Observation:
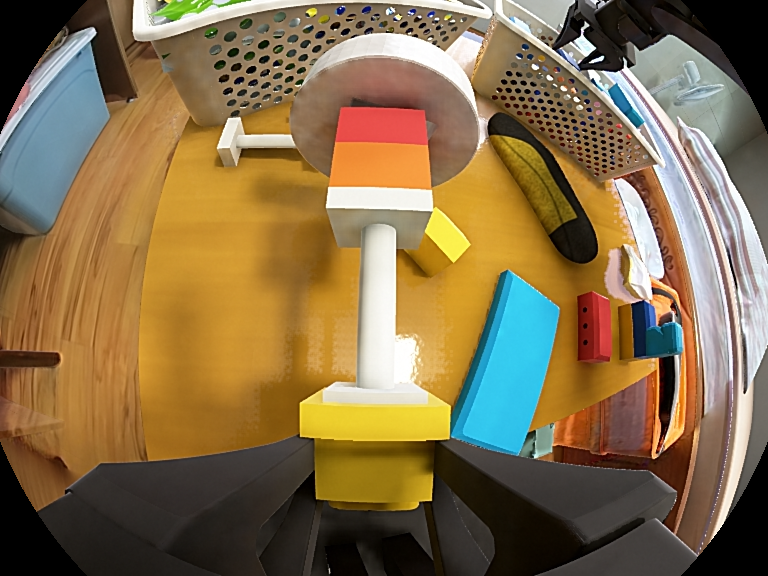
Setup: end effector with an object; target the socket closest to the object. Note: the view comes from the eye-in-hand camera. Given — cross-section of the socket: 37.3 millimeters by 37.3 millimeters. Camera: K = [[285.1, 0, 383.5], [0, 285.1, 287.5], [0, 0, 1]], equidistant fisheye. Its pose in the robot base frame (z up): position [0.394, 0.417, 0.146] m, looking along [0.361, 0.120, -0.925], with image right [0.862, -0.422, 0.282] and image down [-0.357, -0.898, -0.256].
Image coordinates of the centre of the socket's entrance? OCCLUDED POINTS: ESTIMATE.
(382, 139)
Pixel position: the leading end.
(381, 135)
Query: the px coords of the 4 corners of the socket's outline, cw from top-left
(352, 97), (438, 125), (405, 174), (334, 154)
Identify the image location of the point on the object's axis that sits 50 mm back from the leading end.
(378, 241)
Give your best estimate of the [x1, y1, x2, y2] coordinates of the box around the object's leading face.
[340, 107, 424, 160]
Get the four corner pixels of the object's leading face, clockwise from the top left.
(340, 107), (424, 110), (414, 160), (346, 157)
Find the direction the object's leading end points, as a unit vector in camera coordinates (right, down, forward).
[0.02, -0.97, 0.24]
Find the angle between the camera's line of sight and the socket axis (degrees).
43°
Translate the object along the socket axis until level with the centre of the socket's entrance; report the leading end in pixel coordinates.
(382, 129)
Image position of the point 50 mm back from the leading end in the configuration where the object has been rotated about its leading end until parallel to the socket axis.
(366, 237)
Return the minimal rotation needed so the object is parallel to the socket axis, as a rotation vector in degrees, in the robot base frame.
[-2, 1, -5]
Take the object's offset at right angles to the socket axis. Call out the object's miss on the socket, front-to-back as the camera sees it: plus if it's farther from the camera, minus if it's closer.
-6.5 mm
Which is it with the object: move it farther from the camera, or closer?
Move it farther from the camera, 6.5 mm.
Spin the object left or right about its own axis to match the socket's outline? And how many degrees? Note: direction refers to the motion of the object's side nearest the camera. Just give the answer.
right, 16°
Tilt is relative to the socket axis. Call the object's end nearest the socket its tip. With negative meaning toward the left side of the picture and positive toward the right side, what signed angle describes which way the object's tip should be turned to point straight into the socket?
+5°
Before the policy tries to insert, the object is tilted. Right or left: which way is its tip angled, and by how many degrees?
Left, 5 degrees
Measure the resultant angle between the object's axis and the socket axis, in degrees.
6°
